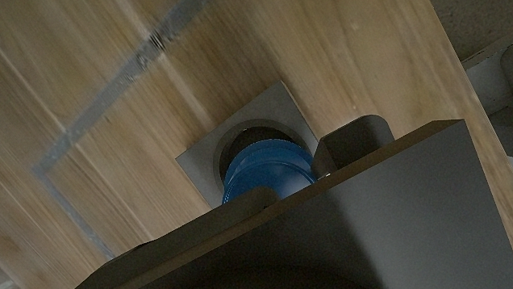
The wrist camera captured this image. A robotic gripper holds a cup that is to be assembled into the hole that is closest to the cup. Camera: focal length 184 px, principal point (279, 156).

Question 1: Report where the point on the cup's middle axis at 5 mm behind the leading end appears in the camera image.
(273, 189)
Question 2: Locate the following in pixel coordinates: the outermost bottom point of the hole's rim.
(262, 213)
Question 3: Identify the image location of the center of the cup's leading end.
(274, 187)
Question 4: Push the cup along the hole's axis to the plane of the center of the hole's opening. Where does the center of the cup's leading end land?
(276, 182)
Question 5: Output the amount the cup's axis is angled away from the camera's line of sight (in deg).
18 deg
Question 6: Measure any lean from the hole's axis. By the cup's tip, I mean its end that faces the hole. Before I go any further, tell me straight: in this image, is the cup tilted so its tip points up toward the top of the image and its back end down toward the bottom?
No
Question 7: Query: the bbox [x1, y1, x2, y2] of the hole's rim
[219, 126, 307, 213]
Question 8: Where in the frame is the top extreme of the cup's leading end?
(273, 139)
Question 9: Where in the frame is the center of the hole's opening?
(261, 172)
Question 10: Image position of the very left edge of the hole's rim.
(219, 170)
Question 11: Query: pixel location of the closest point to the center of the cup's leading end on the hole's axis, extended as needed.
(258, 176)
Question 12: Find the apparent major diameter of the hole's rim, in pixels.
91 px
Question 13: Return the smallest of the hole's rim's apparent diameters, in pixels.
84 px
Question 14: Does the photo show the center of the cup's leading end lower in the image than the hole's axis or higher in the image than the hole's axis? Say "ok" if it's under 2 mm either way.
lower
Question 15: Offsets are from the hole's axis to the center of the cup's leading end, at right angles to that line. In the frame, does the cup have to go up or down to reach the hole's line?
It has to go up in the frame.
